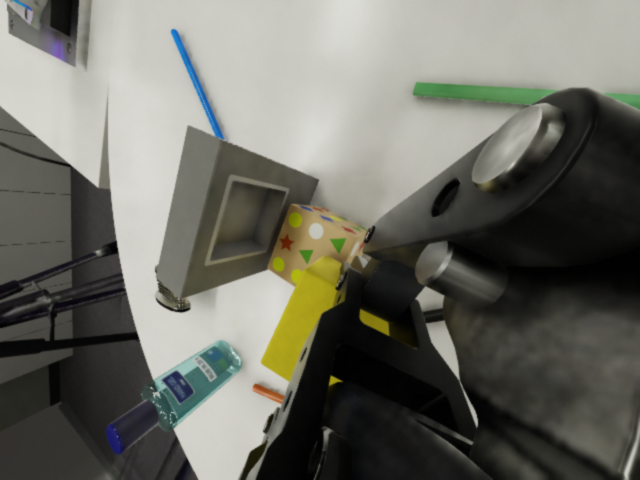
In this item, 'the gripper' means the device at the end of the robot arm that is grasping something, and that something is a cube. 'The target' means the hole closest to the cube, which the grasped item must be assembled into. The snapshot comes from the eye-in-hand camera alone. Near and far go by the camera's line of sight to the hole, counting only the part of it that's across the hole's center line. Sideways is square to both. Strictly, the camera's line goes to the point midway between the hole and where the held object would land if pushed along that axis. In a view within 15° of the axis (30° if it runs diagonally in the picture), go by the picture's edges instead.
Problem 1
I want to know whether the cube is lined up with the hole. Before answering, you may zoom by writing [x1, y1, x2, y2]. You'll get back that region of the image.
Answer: [80, 130, 390, 440]
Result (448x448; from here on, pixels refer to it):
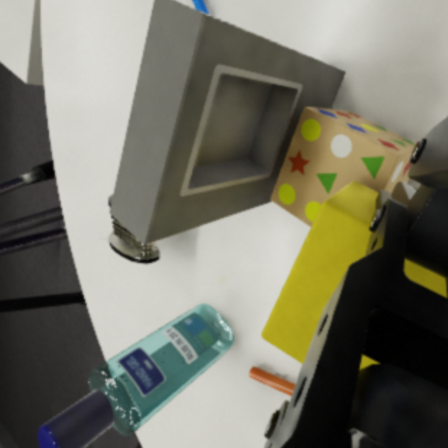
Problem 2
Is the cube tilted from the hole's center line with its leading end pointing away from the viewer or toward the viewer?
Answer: Toward
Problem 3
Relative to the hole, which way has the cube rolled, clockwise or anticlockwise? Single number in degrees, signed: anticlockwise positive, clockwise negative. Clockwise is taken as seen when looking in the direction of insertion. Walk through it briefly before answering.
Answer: Across its leading end, its midline runs from (289,297) to (341,187)
Matched to the hole, that would run from (292,293) to (339,189)
So it's rolled about 8° clockwise
=> -8
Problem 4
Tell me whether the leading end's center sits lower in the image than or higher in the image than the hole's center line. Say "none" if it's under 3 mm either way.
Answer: Lower
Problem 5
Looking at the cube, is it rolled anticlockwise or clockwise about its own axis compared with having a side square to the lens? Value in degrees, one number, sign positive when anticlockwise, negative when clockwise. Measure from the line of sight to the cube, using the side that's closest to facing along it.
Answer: 25
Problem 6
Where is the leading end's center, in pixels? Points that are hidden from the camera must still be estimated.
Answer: (314,244)
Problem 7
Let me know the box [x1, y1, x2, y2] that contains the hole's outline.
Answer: [187, 72, 298, 189]
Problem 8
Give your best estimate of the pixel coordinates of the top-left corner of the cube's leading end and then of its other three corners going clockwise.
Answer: (322,200), (353,179), (309,271), (257,338)
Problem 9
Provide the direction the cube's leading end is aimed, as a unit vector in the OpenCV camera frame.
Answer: [-0.88, -0.44, 0.16]
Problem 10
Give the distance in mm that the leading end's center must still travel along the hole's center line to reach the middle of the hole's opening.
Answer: 56.1 mm
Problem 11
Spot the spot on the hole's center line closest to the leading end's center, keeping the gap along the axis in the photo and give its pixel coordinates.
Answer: (348,192)
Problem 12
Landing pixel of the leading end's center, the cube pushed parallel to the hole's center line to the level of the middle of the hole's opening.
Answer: (214,174)
